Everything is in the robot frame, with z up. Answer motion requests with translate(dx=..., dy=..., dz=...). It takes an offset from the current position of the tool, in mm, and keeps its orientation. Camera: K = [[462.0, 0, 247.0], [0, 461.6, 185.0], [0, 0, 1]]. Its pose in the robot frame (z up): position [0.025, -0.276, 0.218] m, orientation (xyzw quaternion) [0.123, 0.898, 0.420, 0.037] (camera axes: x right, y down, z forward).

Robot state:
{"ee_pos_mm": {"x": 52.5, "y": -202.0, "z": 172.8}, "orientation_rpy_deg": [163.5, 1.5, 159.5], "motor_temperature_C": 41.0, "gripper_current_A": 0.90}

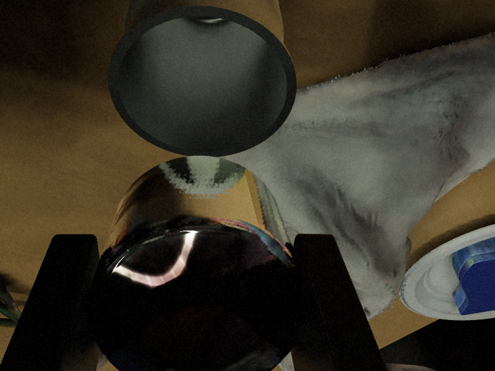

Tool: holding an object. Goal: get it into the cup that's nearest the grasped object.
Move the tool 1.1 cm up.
translate(dx=0.0, dy=0.0, dz=11.0)
